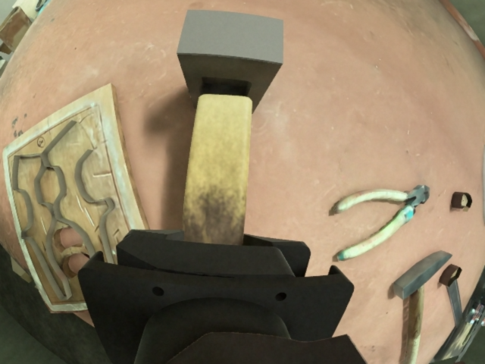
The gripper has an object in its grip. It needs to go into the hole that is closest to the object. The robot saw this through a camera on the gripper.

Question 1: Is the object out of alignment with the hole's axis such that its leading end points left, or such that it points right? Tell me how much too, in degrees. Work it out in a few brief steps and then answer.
Leading end at (226, 103)
50 mm back along its center line: (220, 170)
If it were straight, that would be at (220, 170)
The difference has a component of 0.9 px left
At about 1.4 px/mm, that's 0.9 / 1.4 = 0.6 mm
Its tail end leans asin(0.6 / 50) = 1° that way, so its leading end points right
Answer: Right, 1 degree
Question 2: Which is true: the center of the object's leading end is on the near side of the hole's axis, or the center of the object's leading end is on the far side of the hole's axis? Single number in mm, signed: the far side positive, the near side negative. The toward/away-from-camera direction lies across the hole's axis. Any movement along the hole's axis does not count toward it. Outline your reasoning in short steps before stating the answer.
Leading end at (226, 103), hole at (223, 89)
Gap along the axis ≈ 11.6 mm
Pushed straight in, it lands at (228, 89)
Its miss has a component of 0.3 px to the near side
Scale that way ≈ 0.5 px/mm
Offset = 0.3 / 0.5 = 0.6 mm
Answer: -0.6
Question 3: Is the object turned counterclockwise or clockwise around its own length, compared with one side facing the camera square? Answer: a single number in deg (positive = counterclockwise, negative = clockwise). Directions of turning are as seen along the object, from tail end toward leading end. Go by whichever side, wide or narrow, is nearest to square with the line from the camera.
7
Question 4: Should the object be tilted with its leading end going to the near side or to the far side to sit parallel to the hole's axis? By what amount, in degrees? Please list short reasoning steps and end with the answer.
If it were straight, the object would be seen about 71° from end-on
It's seen about 70° from end-on
Its tail end leans 71 - 70 = 1° to the near side, so its leading end points to the far side
Answer: Near side, 1 degree
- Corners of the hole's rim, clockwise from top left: (196, 76), (253, 81), (245, 100), (200, 96)
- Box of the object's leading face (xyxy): [198, 92, 251, 112]
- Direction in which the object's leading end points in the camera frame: [0.09, -1.00, 0.00]
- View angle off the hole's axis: 67 degrees
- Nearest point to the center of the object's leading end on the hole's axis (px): (222, 103)
